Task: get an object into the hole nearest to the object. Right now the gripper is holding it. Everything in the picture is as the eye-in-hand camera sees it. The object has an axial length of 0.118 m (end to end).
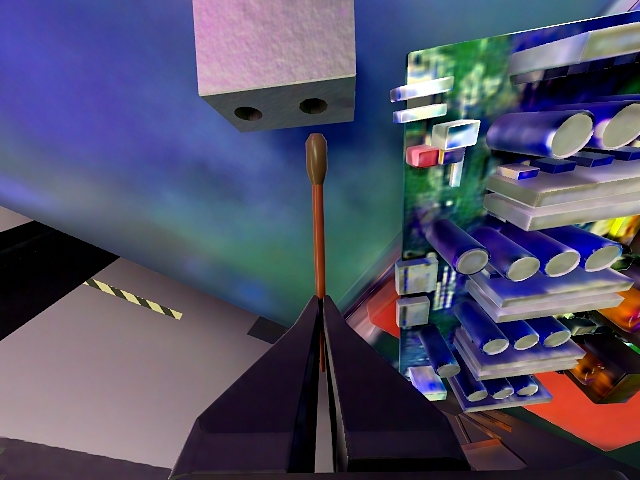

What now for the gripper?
Tilt the object's rear end 12 deg toward the camera, pivoting on its leading end. Move the object 2.4 mm away from the camera. Then push it straight in.
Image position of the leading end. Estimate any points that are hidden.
[316, 134]
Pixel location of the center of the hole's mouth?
[313, 106]
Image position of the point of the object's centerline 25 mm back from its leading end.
[317, 196]
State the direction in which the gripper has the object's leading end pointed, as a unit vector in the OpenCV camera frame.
[-0.03, -0.97, -0.25]
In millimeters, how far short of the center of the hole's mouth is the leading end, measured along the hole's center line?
12.4 mm
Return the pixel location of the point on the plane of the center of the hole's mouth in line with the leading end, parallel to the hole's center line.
[314, 103]
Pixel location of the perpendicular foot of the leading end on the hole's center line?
[314, 136]
